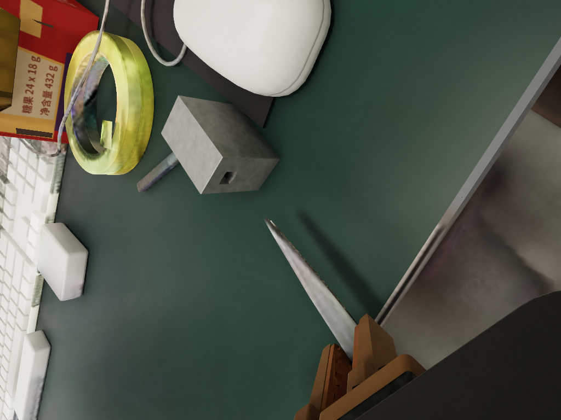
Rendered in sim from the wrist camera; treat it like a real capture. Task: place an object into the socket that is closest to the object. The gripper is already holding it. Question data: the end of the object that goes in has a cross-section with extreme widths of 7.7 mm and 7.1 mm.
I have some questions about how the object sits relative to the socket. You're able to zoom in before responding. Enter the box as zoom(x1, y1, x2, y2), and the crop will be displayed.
zoom(160, 140, 330, 310)
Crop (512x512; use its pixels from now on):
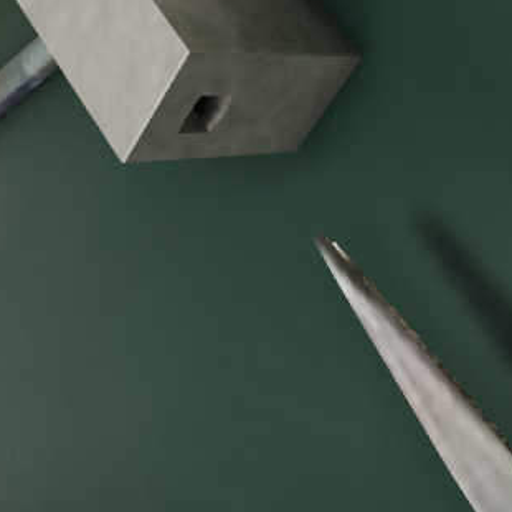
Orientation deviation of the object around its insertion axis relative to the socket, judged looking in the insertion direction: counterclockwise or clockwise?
clockwise
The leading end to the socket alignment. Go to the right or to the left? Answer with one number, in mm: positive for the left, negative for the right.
3.6
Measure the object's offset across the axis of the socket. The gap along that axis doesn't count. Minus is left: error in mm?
3.6 mm
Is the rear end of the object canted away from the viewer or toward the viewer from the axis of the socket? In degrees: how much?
1° toward
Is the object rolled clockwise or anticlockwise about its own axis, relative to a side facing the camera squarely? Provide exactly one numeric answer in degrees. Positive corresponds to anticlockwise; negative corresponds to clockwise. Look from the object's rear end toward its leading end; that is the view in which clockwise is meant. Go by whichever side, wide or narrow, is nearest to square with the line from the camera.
9
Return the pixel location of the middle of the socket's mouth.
[206, 114]
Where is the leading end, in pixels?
[325, 240]
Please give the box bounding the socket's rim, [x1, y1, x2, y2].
[179, 95, 231, 133]
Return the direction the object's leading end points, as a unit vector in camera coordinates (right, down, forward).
[-0.55, -0.73, 0.41]
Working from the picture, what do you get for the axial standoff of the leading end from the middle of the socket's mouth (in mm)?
31.5
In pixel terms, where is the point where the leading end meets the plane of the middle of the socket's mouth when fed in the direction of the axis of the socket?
[220, 96]
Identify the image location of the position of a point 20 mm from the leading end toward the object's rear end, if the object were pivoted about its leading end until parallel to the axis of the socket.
[399, 343]
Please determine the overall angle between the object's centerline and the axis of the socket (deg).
1
